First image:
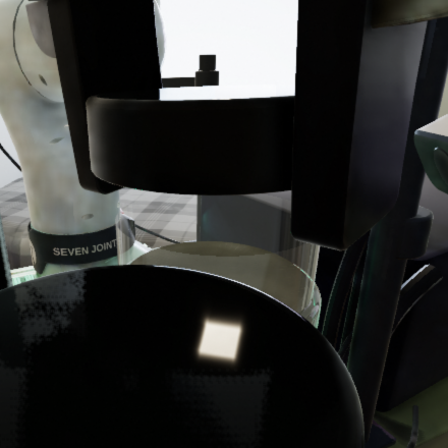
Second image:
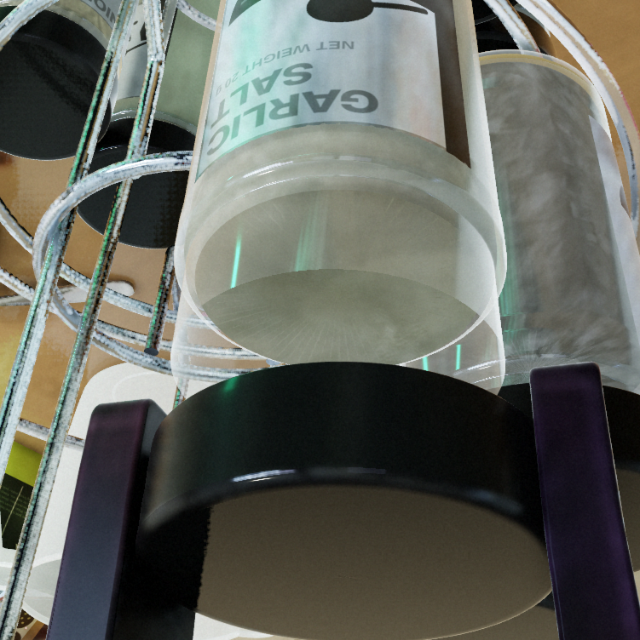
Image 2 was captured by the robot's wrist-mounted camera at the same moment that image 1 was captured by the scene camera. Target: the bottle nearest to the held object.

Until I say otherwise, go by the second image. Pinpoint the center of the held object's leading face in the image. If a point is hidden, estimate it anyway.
[349, 469]

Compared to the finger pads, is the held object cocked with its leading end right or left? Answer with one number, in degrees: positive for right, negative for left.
-1

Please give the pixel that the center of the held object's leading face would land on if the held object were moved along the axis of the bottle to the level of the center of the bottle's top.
[352, 302]

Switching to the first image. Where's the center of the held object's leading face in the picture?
[214, 162]

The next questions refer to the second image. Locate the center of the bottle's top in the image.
[338, 292]

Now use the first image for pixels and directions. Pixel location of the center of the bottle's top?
[212, 273]

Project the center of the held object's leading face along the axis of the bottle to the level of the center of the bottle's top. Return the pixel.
[210, 278]

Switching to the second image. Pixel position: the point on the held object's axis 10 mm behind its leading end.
[347, 554]

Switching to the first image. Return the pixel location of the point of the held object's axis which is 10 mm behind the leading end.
[215, 105]

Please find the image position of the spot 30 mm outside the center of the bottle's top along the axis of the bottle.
[217, 126]

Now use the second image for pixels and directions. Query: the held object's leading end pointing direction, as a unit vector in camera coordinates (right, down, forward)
[0.04, -0.75, 0.66]

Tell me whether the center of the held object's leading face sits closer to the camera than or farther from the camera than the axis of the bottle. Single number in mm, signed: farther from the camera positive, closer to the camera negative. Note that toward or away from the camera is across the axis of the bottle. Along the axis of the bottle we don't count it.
2.0

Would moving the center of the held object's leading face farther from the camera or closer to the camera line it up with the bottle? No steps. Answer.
closer

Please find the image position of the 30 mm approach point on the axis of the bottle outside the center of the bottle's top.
[331, 510]

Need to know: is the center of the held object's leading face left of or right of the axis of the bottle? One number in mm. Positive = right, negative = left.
1.9

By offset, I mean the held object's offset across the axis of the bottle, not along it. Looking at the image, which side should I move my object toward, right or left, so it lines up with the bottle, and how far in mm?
Left, 1.9 mm
